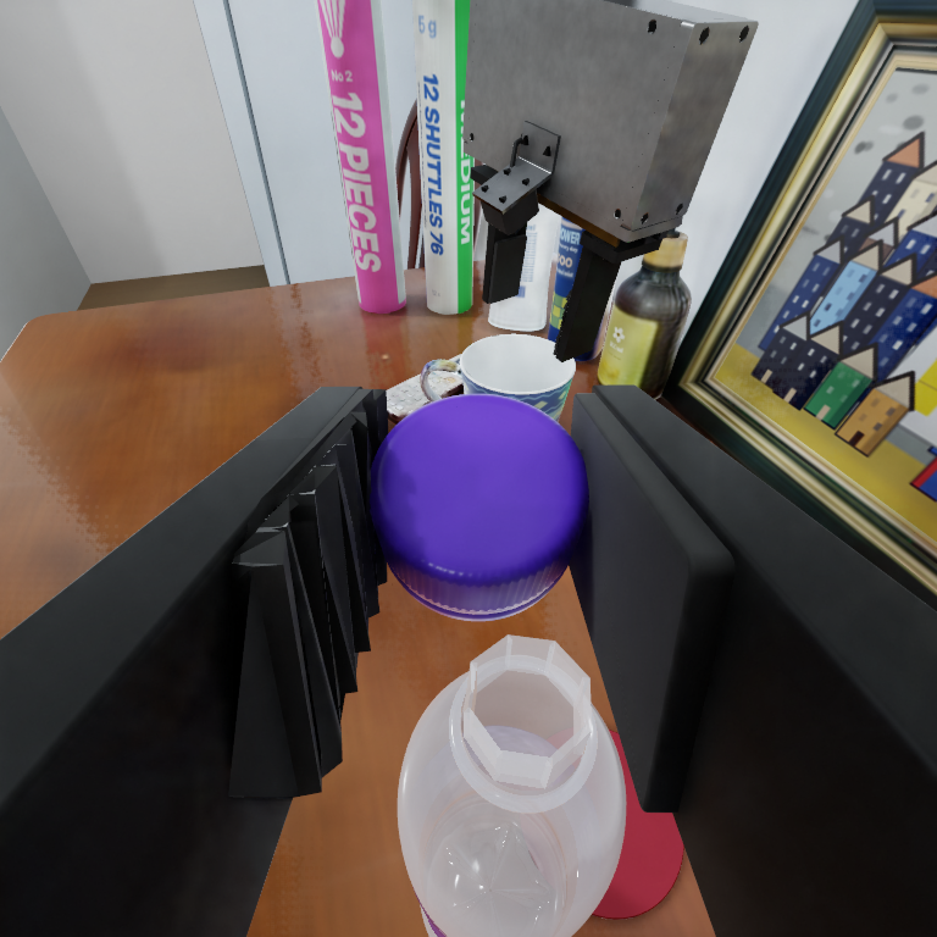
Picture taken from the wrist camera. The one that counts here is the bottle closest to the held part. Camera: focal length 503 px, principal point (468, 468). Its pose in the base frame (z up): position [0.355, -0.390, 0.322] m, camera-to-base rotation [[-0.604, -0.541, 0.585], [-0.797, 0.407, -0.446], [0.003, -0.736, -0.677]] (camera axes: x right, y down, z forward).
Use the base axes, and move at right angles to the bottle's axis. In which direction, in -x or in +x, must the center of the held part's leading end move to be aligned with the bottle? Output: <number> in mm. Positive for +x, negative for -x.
-15.4
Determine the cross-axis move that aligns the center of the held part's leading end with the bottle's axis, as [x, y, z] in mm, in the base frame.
[-15.4, -0.8, 0.0]
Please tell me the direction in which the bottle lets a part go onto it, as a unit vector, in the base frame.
[0.00, 0.00, -1.00]
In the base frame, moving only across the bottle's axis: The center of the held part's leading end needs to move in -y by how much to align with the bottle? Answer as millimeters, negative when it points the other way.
0.8
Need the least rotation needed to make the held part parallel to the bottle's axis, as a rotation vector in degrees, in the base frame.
[9, 11, 0]
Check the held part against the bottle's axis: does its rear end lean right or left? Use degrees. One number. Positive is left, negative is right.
-1.7
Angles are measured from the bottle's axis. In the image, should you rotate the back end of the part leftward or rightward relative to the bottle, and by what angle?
Leftward, 1.7°
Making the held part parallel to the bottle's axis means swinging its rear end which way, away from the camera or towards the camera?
away
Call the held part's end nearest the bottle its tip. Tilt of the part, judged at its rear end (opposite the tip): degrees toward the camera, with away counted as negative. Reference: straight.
14.1°
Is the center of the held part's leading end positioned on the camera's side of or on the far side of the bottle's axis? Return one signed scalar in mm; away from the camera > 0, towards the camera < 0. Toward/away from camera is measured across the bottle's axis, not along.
10.3
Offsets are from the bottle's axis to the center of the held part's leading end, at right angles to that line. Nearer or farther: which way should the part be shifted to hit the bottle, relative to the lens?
Nearer
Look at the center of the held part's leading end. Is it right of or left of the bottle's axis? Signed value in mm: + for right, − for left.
-11.5
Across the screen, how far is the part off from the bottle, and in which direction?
11.5 mm to the left
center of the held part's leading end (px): (477, 528)
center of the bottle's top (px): (528, 694)
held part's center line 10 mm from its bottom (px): (478, 497)
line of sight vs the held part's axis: 26.3 degrees
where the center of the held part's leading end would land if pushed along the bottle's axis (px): (474, 635)
